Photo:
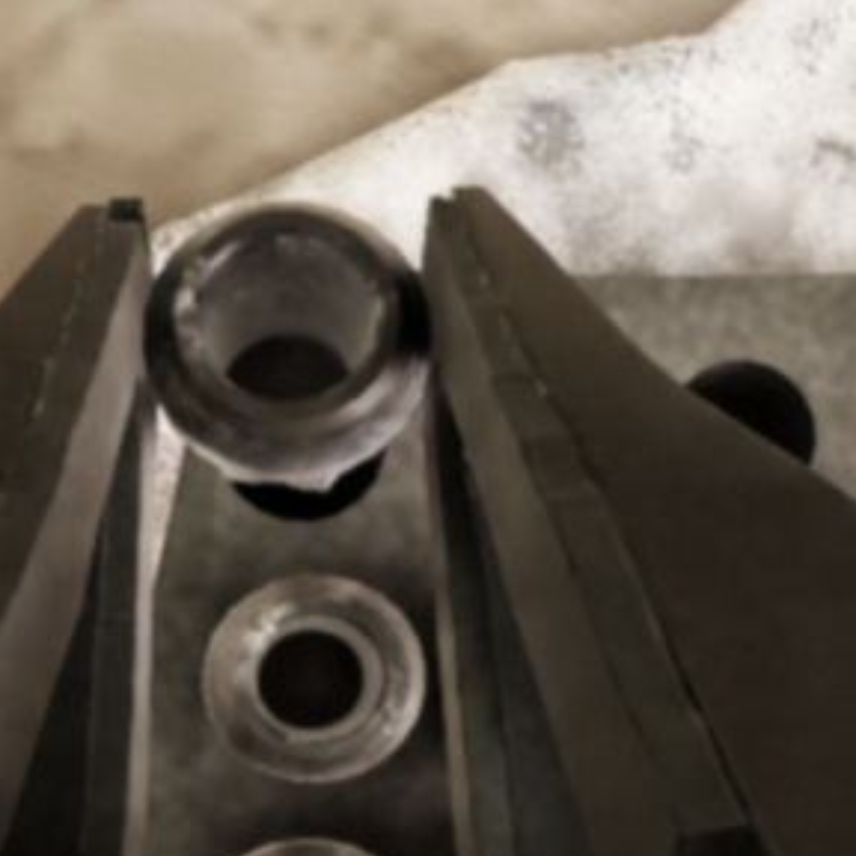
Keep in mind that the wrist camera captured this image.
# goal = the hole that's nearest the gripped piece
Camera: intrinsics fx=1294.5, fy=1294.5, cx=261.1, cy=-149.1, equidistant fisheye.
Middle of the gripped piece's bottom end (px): (287, 407)
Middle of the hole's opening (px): (302, 441)
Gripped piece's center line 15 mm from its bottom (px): (287, 363)
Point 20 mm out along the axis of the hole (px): (307, 401)
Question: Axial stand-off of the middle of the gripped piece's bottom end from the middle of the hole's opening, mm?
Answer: Hard to tell from nearly end-on: roughly 24 to 40 mm. A side view would help.
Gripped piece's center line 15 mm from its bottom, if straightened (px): (290, 366)
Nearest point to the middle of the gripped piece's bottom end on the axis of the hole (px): (309, 382)
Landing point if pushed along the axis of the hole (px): (283, 461)
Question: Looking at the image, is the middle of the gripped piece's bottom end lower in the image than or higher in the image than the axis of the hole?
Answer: Lower
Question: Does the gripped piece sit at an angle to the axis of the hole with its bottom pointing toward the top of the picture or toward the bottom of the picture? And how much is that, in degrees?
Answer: Down, 1°
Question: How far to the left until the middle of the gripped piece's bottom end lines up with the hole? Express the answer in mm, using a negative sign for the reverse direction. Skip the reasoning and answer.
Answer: -2.0
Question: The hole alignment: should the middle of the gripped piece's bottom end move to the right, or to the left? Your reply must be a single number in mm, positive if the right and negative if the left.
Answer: 2.0
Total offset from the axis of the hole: 3.1 mm
